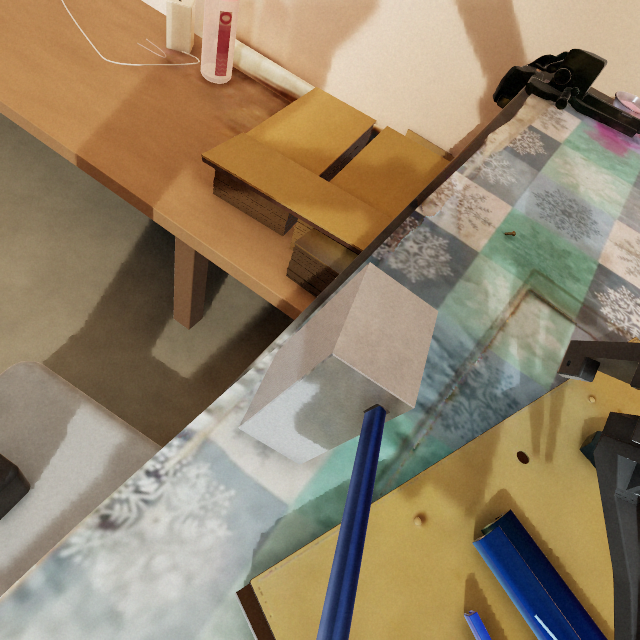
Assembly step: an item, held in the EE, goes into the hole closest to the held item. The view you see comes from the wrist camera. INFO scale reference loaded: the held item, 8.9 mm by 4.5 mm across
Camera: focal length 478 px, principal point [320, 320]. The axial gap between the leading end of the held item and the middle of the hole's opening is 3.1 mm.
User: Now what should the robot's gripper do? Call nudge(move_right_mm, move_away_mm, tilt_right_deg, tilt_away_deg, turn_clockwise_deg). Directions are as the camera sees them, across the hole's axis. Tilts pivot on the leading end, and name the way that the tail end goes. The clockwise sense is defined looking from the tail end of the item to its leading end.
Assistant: nudge(0.3, 4.5, -5, 12, -11)
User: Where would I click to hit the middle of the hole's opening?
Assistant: [376, 411]
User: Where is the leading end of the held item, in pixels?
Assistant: [375, 412]
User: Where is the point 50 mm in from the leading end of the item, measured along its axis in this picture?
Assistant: [354, 523]
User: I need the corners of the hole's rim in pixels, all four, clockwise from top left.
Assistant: [362, 411], [377, 403], [391, 411], [375, 420]
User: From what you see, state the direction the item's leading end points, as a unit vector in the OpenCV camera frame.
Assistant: [0.23, -0.58, 0.78]
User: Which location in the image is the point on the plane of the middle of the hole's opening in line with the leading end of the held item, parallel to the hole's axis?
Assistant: [377, 406]
